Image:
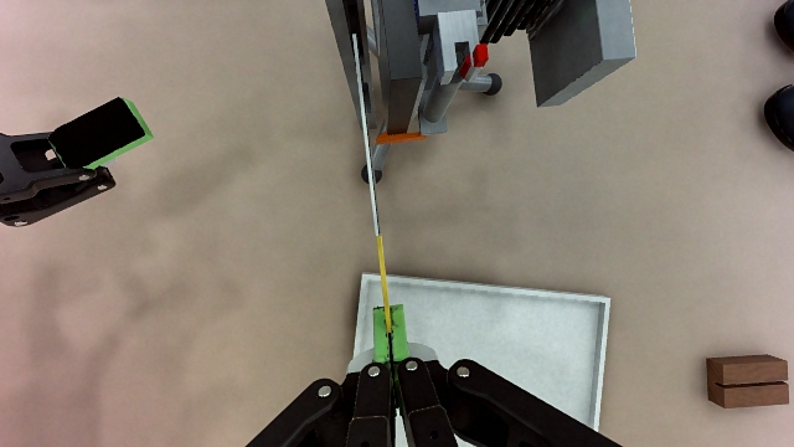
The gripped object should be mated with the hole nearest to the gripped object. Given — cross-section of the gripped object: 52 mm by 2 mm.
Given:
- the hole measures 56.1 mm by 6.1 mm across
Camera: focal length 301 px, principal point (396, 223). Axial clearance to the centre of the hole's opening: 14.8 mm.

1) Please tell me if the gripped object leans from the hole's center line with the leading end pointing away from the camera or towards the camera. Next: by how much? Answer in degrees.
away, 1°
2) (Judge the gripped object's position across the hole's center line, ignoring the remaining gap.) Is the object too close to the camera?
No.
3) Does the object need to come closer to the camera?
Yes.
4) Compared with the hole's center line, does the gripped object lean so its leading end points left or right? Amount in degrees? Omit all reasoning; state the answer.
right, 1°
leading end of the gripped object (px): (359, 66)
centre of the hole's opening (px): (355, 36)
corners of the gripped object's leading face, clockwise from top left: (352, 33), (356, 33), (365, 90), (361, 90)
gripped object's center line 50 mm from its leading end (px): (370, 162)
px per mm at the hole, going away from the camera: 1.2
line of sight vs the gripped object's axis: 61°
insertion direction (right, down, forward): [-0.12, -0.99, 0.00]
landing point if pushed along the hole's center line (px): (356, 38)
